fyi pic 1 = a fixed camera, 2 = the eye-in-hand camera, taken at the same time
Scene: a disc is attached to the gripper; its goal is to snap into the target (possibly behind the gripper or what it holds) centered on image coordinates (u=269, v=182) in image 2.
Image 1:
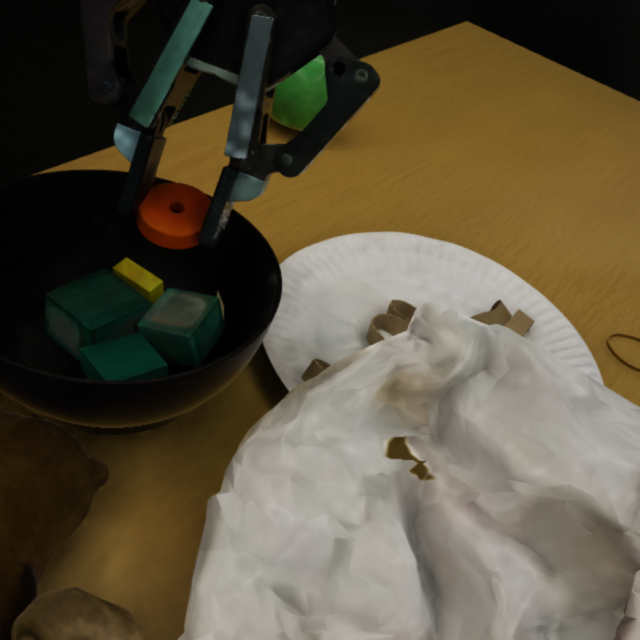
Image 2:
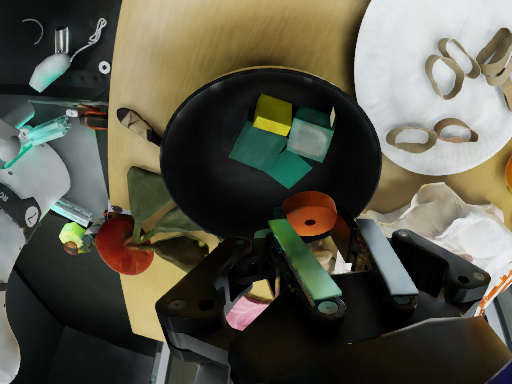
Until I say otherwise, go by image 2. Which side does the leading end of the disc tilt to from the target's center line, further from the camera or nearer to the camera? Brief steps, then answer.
Leading end at [308, 207]
10 mm back along its center line: [309, 221]
If it were straight, that would be at [309, 219]
The difference has a component of 1.7 px further from the camera
At about 1.05 px/mm, that's 1.7 / 1.05 = 1.6 mm
Its back end leans asin(1.6 / 10) = 9° that way, so its leading end points nearer to the camera
=> Nearer
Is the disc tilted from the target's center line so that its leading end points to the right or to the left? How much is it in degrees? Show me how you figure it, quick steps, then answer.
Leading end at [308, 207]
10 mm back along its center line: [309, 221]
If it were straight, that would be at [309, 219]
The difference has a component of 0.0 px to the right
At about 1.58 px/mm, that's 0.0 / 1.58 = 0.0 mm
Its back end leans asin(0.0 / 10) = 0° that way
=> 0 degrees
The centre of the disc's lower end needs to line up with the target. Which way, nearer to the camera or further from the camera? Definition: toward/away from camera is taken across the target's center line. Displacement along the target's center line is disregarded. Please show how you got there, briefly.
Image 2: leading end at [308, 207], target at [269, 182]
Image 1: leading end at [174, 222], target at [115, 261]
Let g be the gap along the axis, d the offset away from image 2's camera, and s the offset to the right in image 2
s ≈ 26.1 mm
In image 2 it looks 16.2 mm out along the axis: 0.65 g + 0.76 d - 0.08 s = 16.2
In image 1 it looks 21.3 mm out along the axis: 0.79 g - 0.59 d - 0.17 s = 21.3
Solving: g = 30.8 mm, d = -2.3 mm
=> Further
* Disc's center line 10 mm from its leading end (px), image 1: [176, 207]
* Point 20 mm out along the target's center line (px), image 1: [118, 229]
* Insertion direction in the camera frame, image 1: [-0.24, 0.74, 0.63]
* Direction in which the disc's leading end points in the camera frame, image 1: [-0.22, 0.63, 0.75]
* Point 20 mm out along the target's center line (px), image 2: [268, 200]
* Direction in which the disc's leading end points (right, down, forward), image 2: [0.03, -0.79, 0.62]
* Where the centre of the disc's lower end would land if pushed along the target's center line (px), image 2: [304, 177]
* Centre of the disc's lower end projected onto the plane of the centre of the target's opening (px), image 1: [167, 272]
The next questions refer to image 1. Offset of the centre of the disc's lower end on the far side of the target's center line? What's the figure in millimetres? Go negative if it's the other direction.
-3.9
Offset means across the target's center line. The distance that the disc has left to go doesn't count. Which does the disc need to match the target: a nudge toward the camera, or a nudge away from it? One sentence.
It needs a nudge away from the camera.
